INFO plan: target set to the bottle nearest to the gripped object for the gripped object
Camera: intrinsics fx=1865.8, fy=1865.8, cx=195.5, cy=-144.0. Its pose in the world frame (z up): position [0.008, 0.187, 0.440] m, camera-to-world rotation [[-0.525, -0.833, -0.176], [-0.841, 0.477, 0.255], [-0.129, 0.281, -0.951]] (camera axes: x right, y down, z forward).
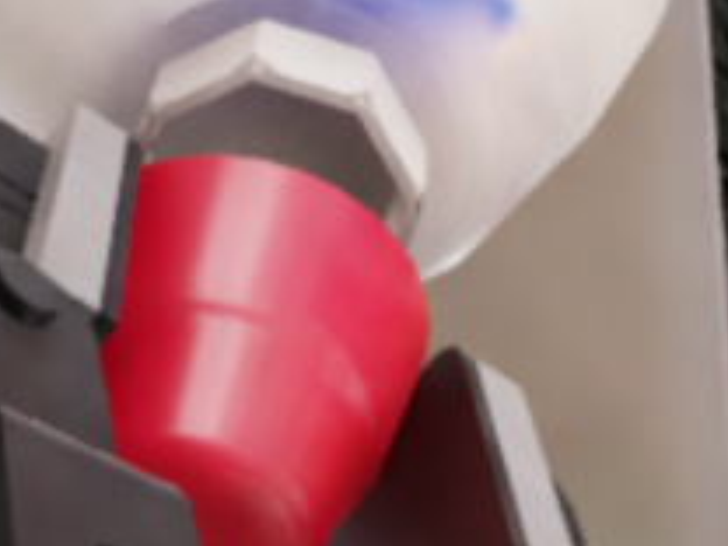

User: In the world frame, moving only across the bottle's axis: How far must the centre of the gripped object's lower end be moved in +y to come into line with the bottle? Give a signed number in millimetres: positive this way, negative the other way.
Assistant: -5.7
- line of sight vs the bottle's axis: 27.7 degrees
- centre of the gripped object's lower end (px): (237, 305)
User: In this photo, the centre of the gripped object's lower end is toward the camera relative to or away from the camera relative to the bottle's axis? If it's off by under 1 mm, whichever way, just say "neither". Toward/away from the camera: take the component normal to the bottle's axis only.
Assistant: away
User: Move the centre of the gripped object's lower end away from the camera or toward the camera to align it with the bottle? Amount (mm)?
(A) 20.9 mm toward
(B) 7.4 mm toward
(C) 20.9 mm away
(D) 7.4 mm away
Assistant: B
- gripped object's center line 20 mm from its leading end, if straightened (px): (210, 432)
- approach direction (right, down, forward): [0.13, -0.28, 0.95]
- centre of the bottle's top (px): (267, 211)
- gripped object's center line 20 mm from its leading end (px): (201, 470)
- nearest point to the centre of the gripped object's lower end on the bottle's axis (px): (262, 236)
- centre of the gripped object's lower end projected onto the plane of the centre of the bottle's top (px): (242, 279)
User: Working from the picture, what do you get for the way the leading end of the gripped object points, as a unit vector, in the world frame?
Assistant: [0.14, -0.13, -0.98]
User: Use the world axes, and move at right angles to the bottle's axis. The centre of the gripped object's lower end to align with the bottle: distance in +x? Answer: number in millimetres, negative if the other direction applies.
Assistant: 4.9
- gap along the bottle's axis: 4.8 mm
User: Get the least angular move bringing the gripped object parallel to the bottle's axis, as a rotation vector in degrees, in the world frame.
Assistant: [8, 8, 0]
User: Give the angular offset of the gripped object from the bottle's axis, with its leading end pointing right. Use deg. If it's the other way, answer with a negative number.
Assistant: 0.2
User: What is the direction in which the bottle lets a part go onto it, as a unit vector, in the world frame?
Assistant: [0.00, 0.00, -1.00]
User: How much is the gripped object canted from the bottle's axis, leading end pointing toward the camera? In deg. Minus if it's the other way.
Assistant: 11.2
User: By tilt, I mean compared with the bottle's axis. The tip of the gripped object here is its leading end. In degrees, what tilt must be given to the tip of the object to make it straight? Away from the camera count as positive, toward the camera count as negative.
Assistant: +11.2°
